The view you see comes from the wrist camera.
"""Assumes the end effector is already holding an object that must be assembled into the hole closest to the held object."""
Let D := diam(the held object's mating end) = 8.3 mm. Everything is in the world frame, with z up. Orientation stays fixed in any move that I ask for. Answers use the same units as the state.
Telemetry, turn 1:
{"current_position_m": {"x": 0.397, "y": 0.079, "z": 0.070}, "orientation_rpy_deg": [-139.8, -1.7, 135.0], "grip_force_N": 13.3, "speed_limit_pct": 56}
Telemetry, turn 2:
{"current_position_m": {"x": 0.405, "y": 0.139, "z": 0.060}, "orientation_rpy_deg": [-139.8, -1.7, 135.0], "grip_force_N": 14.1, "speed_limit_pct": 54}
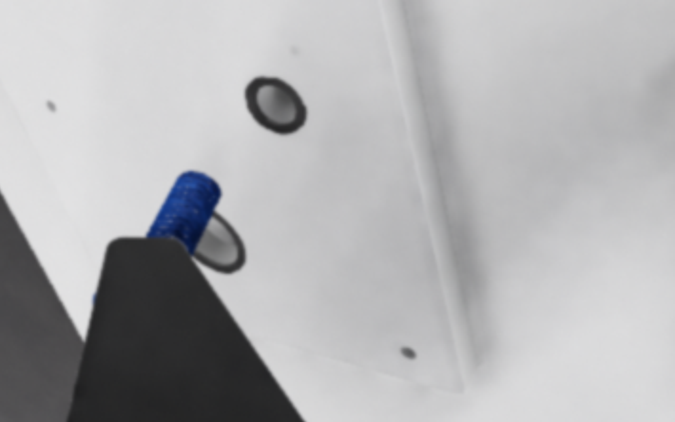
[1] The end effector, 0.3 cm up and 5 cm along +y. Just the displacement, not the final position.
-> {"x": 0.000, "y": 0.050, "z": 0.003}
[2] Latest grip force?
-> 14.1 N
